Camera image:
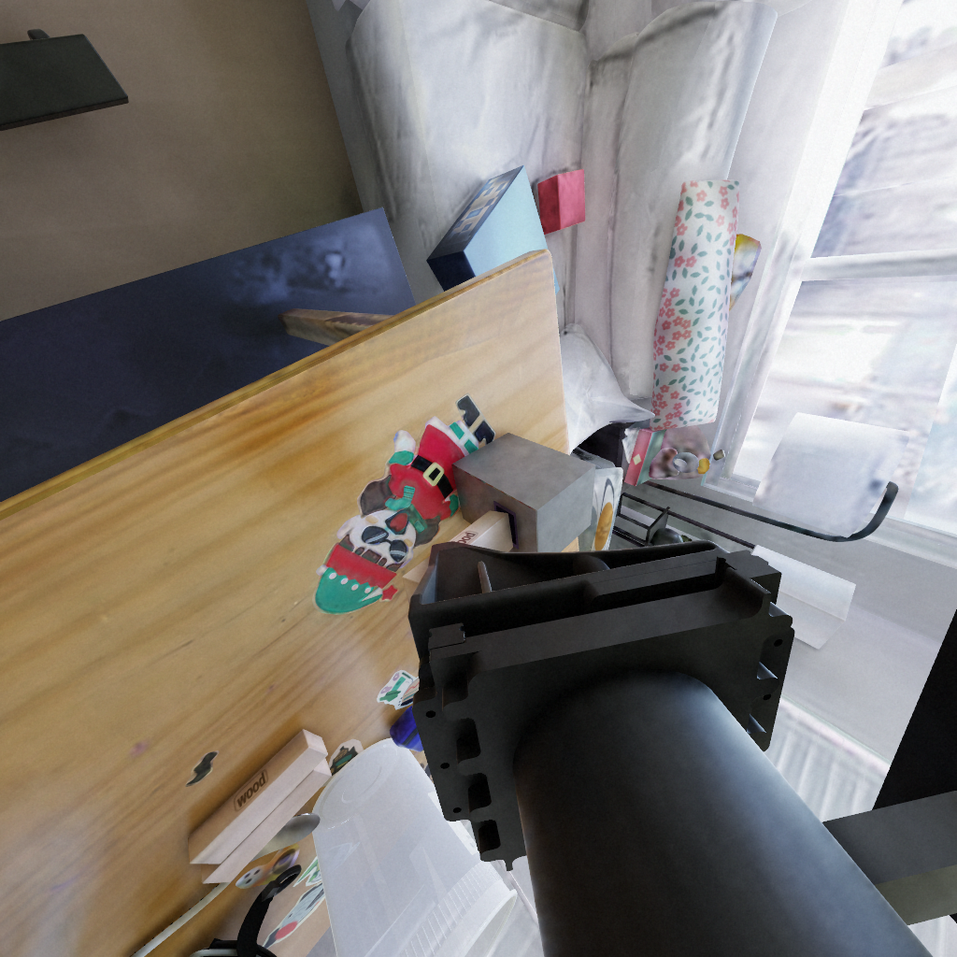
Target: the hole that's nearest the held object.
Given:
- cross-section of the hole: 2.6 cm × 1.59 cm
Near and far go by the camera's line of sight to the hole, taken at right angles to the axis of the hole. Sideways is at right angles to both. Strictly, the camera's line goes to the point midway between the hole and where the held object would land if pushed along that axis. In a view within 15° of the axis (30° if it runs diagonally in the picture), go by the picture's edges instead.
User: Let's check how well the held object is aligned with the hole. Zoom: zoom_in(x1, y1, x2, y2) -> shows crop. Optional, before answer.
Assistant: zoom_in(450, 470, 550, 570)
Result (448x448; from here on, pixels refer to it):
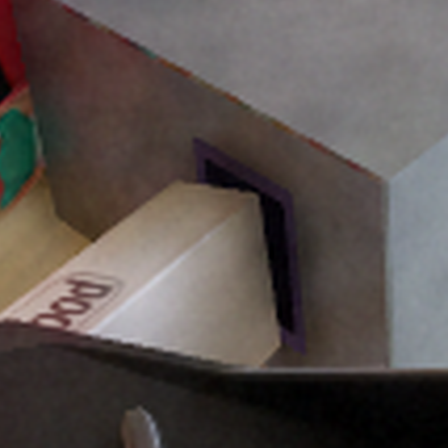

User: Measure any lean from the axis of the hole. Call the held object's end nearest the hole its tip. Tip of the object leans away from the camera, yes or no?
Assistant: Yes

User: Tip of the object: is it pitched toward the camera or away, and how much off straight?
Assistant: Away, 18°

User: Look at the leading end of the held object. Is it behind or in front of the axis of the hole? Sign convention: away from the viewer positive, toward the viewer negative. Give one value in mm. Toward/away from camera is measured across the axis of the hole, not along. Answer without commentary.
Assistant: -2.0

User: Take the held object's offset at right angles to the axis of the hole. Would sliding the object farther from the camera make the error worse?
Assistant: No

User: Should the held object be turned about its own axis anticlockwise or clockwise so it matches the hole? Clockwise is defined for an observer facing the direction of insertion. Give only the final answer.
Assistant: clockwise

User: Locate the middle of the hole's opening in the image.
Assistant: [250, 247]

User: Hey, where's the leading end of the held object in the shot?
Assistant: [229, 262]

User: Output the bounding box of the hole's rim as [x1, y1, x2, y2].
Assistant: [203, 156, 295, 336]

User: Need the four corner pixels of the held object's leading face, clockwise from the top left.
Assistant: [174, 178], [260, 191], [283, 347], [199, 328]

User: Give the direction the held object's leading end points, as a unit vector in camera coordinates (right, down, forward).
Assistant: [0.58, -0.35, 0.73]

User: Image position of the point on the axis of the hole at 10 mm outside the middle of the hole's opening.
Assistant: [200, 284]

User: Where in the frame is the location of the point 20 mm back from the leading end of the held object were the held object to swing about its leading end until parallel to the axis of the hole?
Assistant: [124, 341]

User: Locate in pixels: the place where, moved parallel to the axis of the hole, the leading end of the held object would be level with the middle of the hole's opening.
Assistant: [255, 242]
